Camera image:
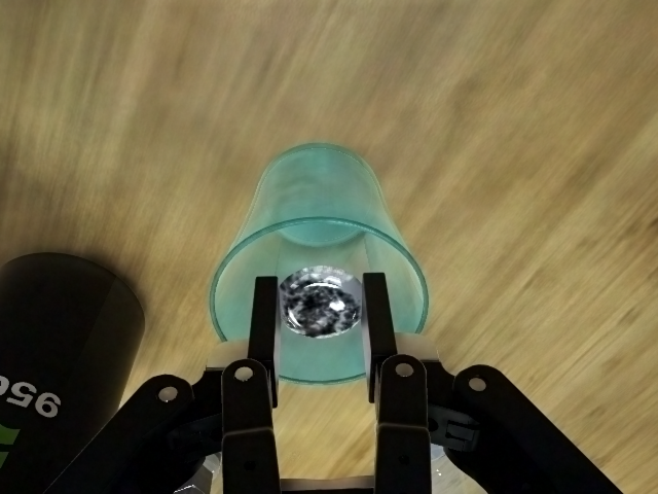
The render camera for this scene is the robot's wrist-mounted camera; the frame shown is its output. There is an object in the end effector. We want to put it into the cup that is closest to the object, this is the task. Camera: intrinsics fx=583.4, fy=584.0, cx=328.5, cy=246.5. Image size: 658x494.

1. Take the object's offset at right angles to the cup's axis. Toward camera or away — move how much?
10.9 mm away from the camera.
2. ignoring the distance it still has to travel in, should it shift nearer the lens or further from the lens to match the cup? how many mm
further from the lens, 10.9 mm
